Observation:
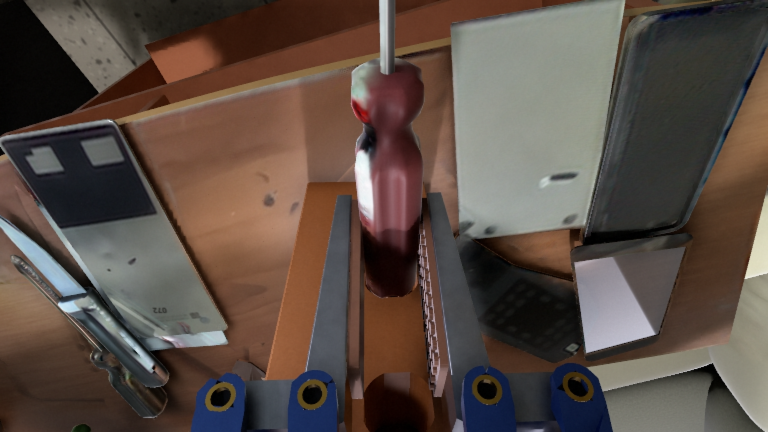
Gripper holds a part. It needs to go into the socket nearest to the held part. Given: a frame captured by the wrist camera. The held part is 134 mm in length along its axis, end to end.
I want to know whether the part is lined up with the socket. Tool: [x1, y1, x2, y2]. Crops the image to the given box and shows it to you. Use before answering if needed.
[230, 110, 540, 420]
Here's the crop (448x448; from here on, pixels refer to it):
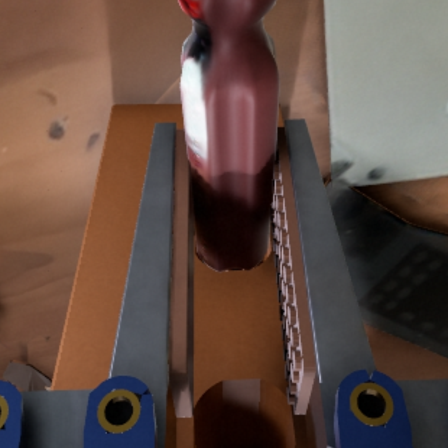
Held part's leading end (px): (232, 243)
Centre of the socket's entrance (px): (233, 240)
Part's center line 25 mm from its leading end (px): (232, 180)
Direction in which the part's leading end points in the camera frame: [0.02, 0.66, 0.75]
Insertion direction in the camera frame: [0.00, 0.80, 0.60]
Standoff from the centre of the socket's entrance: 11.4 mm
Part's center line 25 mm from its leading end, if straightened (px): (233, 165)
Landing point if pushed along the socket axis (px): (232, 273)
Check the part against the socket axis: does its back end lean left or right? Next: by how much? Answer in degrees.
1 degree left
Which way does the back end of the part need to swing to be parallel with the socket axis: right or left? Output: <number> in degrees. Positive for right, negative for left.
+1
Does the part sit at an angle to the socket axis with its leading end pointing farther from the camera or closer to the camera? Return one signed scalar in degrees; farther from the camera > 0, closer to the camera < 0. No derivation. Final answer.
+12
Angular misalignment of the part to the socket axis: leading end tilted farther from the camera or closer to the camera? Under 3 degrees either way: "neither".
Farther
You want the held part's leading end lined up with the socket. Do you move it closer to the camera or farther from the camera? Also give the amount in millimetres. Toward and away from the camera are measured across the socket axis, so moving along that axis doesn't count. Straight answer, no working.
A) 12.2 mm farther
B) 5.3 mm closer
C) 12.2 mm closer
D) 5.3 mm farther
A
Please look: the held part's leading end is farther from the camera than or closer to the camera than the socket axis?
Closer
